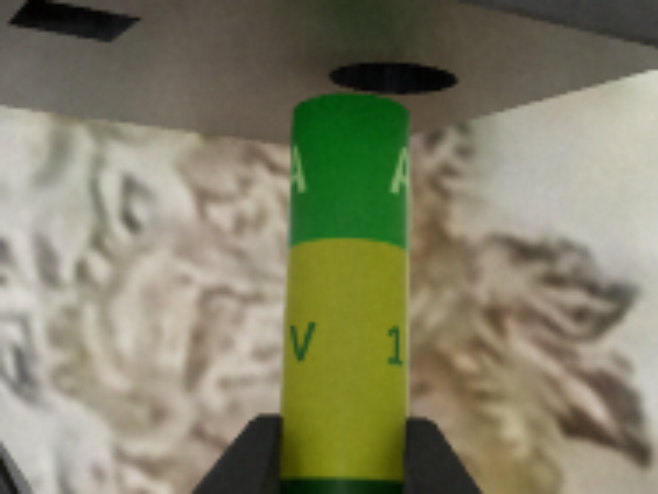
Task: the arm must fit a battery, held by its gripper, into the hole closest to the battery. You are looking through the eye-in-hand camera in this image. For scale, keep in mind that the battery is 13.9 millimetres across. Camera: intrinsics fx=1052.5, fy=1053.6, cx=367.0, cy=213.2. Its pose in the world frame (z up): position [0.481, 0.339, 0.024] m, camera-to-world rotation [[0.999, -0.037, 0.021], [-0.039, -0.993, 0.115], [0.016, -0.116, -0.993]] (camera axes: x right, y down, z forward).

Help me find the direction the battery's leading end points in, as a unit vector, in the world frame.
[0.06, 0.98, -0.19]
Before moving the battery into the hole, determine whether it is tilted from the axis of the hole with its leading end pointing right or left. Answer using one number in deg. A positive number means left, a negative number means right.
+1
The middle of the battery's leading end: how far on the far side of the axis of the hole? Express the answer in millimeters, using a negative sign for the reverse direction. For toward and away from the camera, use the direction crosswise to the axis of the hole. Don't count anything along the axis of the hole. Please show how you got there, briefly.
Leading end at (351, 106), hole at (392, 79)
Gap along the axis ≈ 4.0 mm
Pushed straight in, it lands at (353, 73)
Its miss has a component of 4.5 px to the near side
Scale that way ≈ 2.05 px/mm
Offset = 4.5 / 2.05 = 2.2 mm
=> -2.2
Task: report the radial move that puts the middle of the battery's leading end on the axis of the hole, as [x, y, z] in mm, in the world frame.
[4.8, -0.4, -2.1]
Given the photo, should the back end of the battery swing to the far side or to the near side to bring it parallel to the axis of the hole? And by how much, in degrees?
11° to the far side
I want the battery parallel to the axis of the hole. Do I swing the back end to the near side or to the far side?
far side
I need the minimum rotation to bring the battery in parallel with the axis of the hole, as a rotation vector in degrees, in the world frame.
[11, -1, -1]
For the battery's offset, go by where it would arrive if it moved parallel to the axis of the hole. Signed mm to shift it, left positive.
-4.8 mm
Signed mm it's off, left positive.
4.8 mm
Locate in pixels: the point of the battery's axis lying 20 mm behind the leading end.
(347, 269)
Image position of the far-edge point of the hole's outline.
(391, 94)
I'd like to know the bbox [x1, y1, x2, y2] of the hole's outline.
[328, 62, 458, 94]
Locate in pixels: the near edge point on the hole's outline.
(394, 62)
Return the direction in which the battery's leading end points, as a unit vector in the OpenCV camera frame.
[0.02, -0.95, 0.30]
